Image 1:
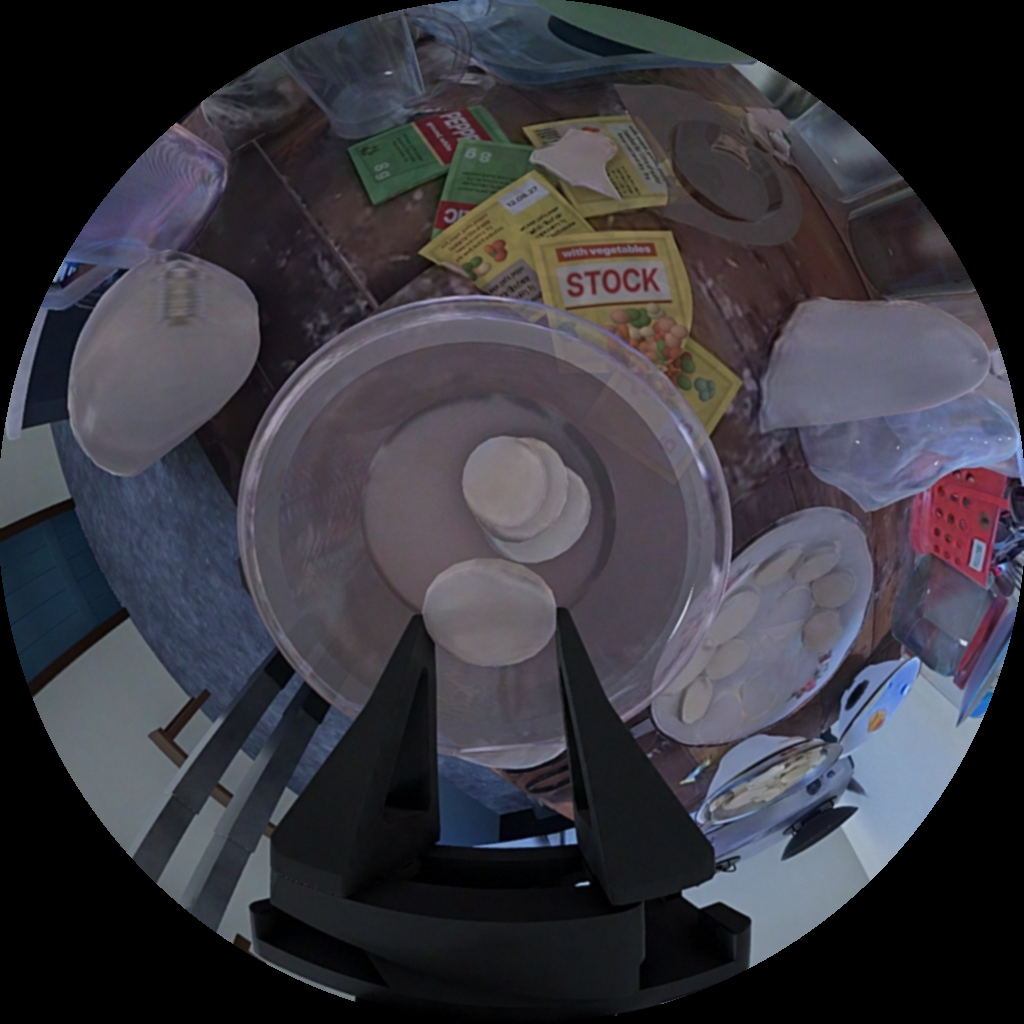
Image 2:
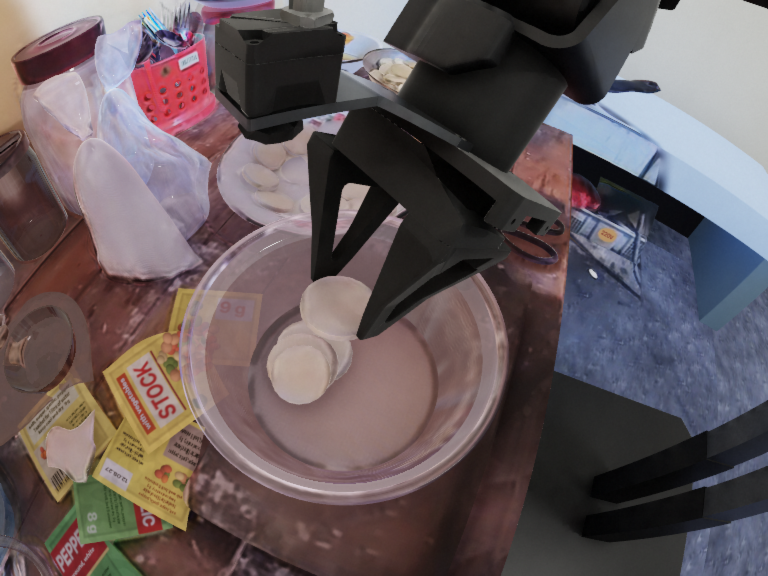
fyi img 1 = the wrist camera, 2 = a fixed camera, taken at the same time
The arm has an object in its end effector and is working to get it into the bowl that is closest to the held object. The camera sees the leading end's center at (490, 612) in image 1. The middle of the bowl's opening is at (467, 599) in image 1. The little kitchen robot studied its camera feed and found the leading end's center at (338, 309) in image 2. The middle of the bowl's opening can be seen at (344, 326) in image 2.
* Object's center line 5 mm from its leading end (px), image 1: (489, 624)
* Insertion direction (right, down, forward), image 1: [0.01, -0.29, 0.96]
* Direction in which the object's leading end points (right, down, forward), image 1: [0.00, -0.45, 0.90]
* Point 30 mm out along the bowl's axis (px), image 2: (345, 294)
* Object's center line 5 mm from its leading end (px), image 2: (340, 303)
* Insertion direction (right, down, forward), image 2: [-0.10, 0.58, 0.81]
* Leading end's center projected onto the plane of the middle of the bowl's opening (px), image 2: (338, 315)
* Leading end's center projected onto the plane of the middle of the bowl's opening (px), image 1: (491, 603)
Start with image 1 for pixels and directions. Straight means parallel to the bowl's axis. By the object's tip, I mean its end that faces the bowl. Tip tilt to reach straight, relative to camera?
9.1° away from the camera.
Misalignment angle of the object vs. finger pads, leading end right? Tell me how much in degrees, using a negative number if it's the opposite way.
0.0
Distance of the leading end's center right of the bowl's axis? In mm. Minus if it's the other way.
7.6
